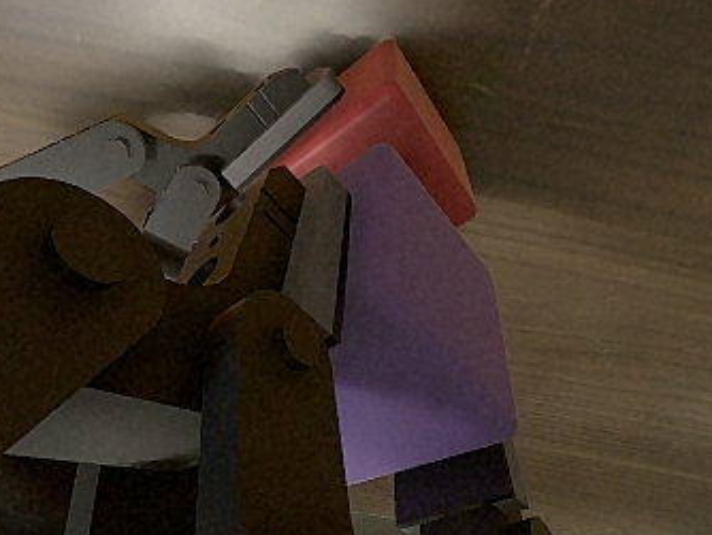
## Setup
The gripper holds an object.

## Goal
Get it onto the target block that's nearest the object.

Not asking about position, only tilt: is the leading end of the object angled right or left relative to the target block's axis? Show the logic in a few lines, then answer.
Leading end at (366, 259)
30 mm back along its center line: (355, 363)
If it were straight, that would be at (363, 357)
The difference has a component of 8.1 px left
At about 5.61 px/mm, that's 8.1 / 5.61 = 1.4 mm
Its tail end leans asin(1.4 / 30) = 3° that way, so its leading end points right
Answer: right
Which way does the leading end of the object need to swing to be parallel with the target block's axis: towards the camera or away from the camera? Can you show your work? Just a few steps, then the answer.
If it were straight, the object would be seen about 35° from end-on
It's seen about 39° from end-on
Its tail end leans 39 - 35 = 4° away from the camera, so its leading end points towards the camera
Answer: away
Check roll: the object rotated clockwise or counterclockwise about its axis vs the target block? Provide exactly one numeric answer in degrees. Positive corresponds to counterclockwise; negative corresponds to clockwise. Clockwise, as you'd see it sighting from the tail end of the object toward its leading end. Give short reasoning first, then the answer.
Across its leading end, its midline runs from (301, 297) to (445, 212)
Matched to the target block, that would run from (299, 295) to (447, 215)
So it's rolled about 2° counterclockwise
Answer: +2
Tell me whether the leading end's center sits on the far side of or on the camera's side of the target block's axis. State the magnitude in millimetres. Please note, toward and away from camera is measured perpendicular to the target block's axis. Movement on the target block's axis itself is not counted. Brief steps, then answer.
Leading end at (366, 259), target block at (370, 201)
Gap along the axis ≈ 21.5 mm
Pushed straight on, it lands at (368, 210)
Its miss has a component of 9.1 px away from the camera
Scale that way ≈ 3.53 px/mm
Offset = 9.1 / 3.53 = 2.6 mm
Answer: 2.6 mm to the far side
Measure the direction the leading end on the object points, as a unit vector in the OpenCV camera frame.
[0.09, -0.71, 0.69]
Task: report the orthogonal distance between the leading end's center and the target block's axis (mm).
2.7
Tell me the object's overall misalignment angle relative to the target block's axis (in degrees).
4
